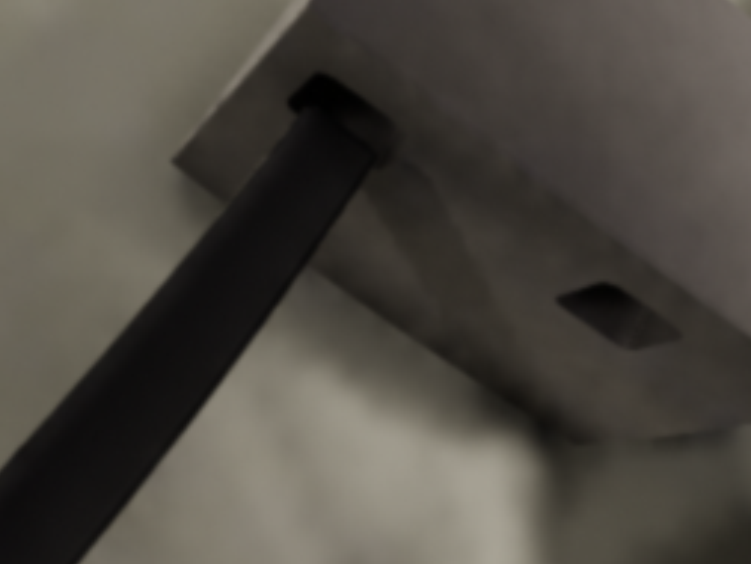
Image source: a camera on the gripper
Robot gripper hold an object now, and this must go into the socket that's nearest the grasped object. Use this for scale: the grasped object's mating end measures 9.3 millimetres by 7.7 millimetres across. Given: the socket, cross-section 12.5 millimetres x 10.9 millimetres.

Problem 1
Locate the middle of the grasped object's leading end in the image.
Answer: (336, 138)
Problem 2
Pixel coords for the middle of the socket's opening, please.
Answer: (349, 123)
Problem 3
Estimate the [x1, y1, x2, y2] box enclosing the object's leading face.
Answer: [291, 98, 385, 176]
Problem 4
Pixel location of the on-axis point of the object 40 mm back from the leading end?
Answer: (74, 470)
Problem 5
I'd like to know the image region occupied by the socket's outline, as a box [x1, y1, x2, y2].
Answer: [282, 66, 422, 173]
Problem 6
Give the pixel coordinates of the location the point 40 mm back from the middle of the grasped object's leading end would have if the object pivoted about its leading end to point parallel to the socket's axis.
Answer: (90, 482)
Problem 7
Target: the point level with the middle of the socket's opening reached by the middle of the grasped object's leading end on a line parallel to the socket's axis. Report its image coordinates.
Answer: (352, 113)
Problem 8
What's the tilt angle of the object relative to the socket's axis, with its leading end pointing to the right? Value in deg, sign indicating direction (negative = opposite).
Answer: 2
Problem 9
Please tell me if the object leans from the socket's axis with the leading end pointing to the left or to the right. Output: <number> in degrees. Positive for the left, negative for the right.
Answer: -2
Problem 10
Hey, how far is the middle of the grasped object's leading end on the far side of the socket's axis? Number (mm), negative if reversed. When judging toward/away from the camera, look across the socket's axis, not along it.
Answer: -2
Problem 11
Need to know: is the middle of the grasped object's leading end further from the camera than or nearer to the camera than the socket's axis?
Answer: Nearer
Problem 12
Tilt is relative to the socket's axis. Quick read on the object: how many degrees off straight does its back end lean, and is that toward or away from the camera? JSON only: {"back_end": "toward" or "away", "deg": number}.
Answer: {"back_end": "away", "deg": 2}
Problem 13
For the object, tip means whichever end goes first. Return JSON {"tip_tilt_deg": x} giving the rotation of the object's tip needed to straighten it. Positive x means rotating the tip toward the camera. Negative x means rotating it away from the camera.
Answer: {"tip_tilt_deg": -2}
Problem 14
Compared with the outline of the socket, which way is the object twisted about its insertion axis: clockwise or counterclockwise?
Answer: It's twisted counterclockwise.
